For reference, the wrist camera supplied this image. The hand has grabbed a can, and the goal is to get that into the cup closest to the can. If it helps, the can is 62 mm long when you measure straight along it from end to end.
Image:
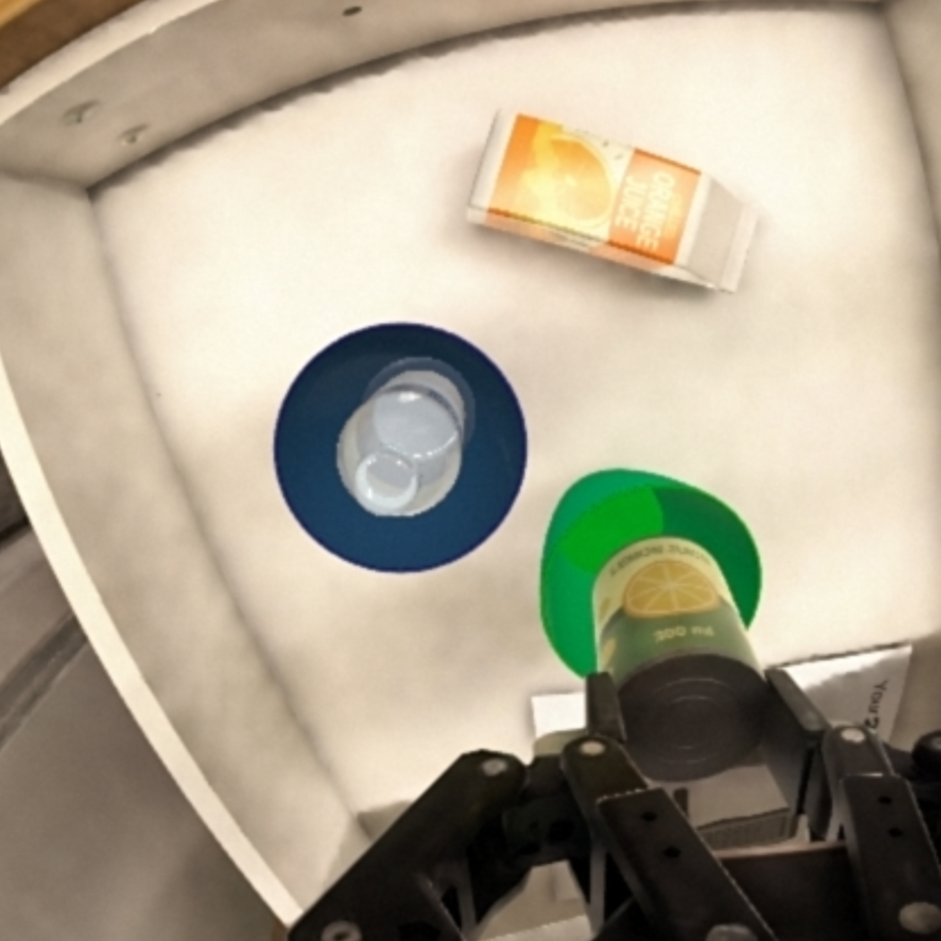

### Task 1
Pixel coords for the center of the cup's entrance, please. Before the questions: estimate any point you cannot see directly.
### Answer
(655, 596)
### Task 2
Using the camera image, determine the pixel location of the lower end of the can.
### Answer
(658, 593)
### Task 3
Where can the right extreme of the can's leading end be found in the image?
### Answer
(722, 593)
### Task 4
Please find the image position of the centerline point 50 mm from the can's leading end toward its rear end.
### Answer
(682, 692)
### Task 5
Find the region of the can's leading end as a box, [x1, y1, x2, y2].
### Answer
[592, 534, 722, 646]
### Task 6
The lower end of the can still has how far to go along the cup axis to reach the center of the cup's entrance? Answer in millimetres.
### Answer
8.9 mm
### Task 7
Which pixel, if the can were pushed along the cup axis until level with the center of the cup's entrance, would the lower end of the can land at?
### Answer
(651, 582)
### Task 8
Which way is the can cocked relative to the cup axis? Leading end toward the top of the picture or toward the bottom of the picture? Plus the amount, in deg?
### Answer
up, 7.4°
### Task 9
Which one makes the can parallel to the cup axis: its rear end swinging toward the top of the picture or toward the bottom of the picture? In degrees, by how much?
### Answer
up, 7.4°
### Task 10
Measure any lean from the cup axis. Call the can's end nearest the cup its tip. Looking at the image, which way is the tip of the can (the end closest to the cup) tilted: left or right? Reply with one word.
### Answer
right
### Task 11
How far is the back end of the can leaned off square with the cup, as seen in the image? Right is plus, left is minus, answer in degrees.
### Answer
-7.0°
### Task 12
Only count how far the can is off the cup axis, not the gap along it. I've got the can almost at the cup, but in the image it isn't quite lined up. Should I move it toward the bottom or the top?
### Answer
bottom
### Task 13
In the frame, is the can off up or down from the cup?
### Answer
up
